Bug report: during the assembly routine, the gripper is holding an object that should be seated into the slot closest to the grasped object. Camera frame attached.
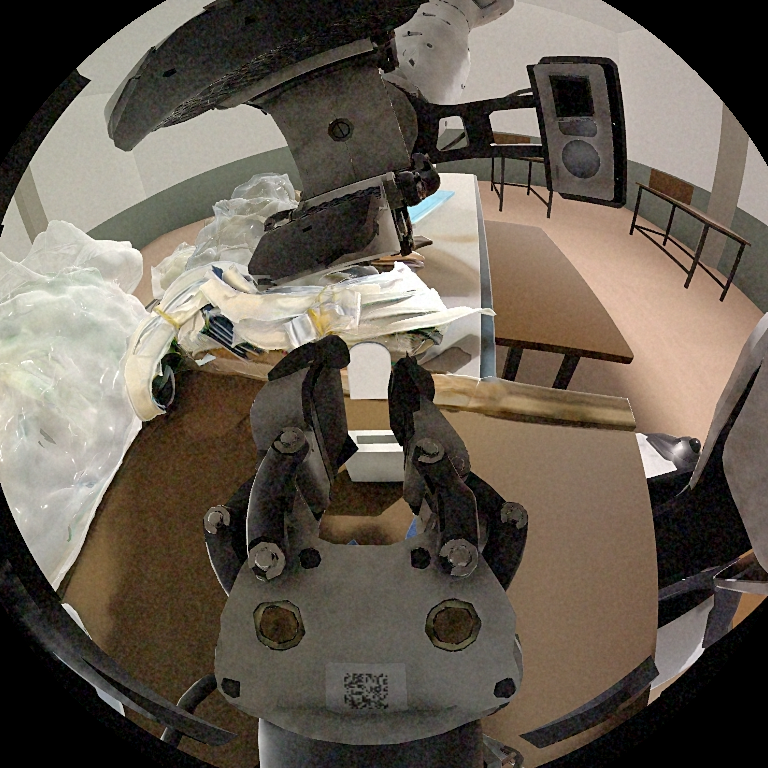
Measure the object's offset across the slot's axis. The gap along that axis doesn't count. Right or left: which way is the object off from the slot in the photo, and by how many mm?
Right, 1.0 mm

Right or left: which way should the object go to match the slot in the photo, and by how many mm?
Left, 1.0 mm

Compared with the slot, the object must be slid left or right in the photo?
Left

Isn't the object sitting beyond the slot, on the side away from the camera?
Yes

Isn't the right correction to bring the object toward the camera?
Yes

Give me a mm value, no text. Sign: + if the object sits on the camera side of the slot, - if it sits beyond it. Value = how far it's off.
-5.7

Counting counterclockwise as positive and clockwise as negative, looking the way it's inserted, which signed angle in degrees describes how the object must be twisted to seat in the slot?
-4°

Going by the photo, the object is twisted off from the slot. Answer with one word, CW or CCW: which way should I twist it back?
CW

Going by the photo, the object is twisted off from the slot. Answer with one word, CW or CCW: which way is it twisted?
CCW

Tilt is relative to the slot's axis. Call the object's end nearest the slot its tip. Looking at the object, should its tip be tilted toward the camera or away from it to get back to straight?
toward

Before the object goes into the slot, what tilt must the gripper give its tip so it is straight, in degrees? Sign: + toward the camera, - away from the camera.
+7°

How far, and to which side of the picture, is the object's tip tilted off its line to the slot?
4° to the left

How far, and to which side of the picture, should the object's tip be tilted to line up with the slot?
4° to the right

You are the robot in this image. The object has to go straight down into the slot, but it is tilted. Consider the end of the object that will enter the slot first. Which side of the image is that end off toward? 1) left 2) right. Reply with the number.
1
